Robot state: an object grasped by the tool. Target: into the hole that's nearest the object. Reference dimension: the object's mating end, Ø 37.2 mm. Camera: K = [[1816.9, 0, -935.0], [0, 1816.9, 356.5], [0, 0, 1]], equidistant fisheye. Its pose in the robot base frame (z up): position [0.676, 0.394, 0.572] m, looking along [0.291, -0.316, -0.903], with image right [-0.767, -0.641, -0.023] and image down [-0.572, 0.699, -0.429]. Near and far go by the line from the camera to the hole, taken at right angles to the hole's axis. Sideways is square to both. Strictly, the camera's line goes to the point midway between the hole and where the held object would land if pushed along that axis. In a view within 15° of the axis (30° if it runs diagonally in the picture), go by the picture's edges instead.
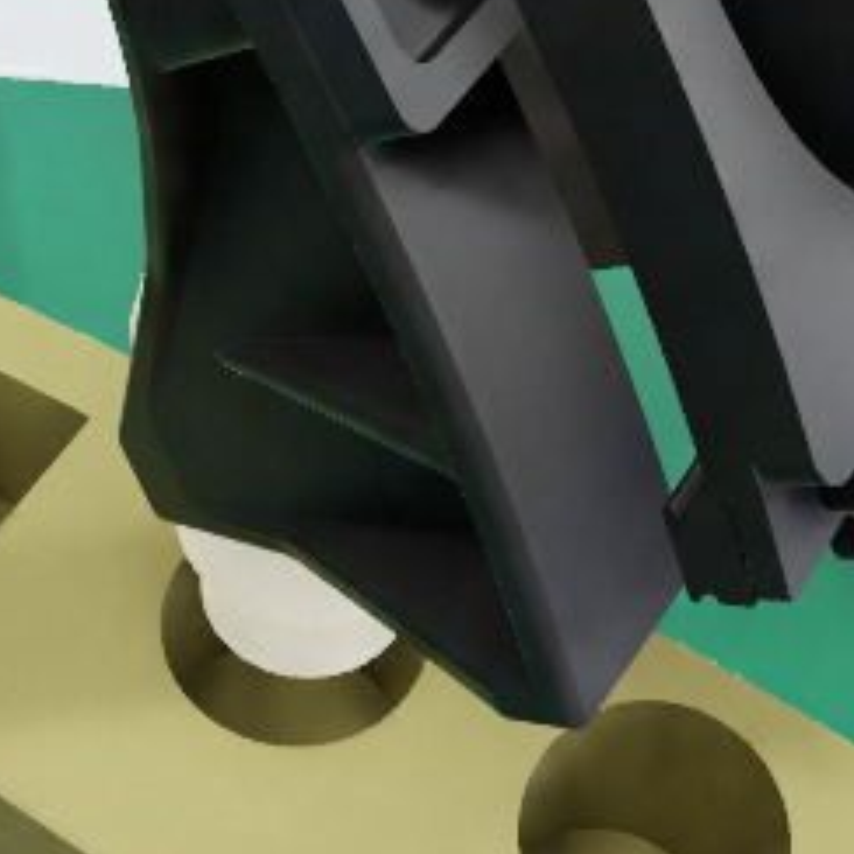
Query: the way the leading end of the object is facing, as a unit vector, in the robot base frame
[-0.57, 0.01, -0.82]

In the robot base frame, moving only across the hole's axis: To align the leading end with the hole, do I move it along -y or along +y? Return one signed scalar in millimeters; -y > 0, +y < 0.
-3.4

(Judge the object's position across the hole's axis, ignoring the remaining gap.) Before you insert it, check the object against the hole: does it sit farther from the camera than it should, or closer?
Farther

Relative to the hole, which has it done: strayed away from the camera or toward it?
away

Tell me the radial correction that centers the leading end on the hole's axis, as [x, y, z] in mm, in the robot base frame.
[0.1, 3.4, -0.1]

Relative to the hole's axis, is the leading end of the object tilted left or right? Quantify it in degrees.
Right, 1.0°

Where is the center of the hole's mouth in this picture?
(296, 621)

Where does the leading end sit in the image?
(307, 586)

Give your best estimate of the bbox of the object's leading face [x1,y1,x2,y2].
[201, 497, 412, 680]

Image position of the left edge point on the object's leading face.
(202, 577)

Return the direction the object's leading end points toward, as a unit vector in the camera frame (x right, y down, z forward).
[0.45, 0.69, 0.58]

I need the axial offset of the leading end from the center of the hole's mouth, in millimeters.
3.6 mm

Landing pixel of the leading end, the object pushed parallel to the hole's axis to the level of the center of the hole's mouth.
(305, 601)
